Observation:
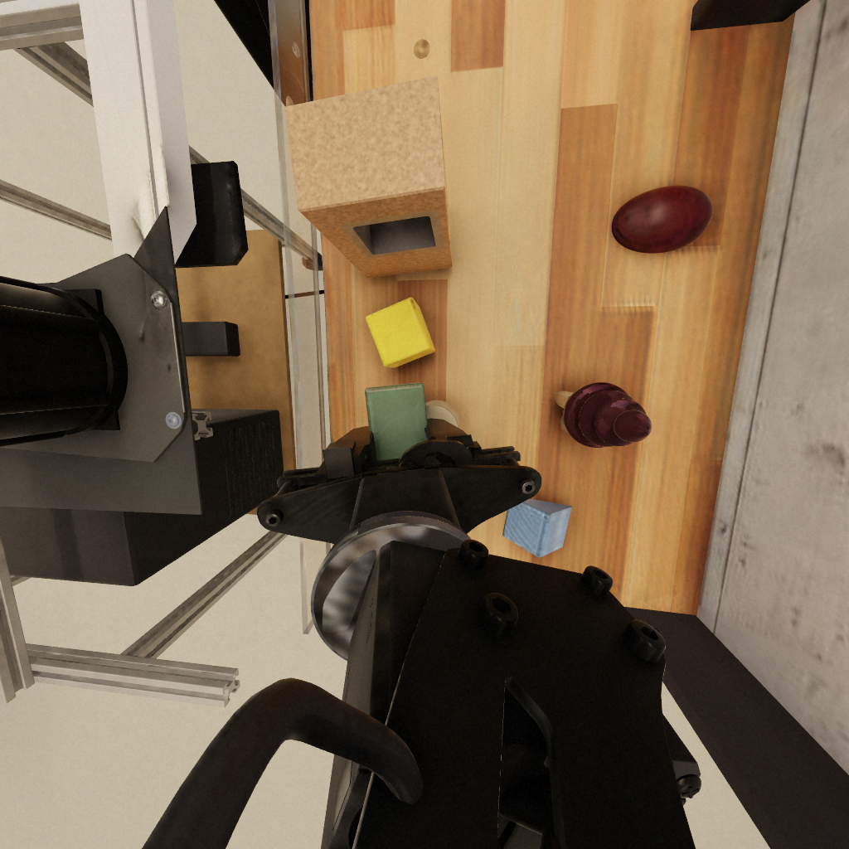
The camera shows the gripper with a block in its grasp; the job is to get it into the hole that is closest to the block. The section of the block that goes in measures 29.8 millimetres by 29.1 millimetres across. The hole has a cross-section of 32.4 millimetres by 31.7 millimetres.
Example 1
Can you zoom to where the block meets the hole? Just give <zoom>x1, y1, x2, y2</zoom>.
<zoom>140, 130, 530, 520</zoom>
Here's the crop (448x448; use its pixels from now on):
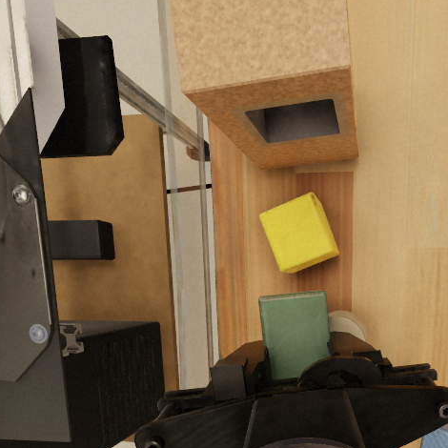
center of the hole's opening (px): (296, 123)
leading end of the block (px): (293, 292)
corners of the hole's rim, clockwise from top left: (243, 111), (332, 98), (340, 133), (267, 143)
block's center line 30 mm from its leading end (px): (300, 355)
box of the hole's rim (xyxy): [243, 98, 340, 143]
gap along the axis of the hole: 66.5 mm
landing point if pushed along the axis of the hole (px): (278, 141)
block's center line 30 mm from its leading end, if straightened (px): (299, 355)

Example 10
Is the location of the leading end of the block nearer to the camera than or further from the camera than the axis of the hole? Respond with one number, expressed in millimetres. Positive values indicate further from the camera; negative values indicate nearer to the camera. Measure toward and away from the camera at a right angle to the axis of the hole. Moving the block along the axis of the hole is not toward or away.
17.0

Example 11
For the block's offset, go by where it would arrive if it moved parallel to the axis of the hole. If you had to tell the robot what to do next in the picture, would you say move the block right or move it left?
I'd say move it right.

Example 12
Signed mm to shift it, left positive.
-7.9 mm

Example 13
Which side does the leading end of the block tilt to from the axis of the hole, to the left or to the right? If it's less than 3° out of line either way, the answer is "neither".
neither

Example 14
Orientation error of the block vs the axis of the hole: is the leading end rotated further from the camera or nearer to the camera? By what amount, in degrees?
further, 1°

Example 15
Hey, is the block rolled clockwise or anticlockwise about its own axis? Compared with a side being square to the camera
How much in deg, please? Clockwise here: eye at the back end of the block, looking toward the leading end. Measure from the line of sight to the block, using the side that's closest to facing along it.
anticlockwise, 3°

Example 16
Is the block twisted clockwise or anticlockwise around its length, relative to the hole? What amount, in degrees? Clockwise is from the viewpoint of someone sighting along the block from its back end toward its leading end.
clockwise, 9°
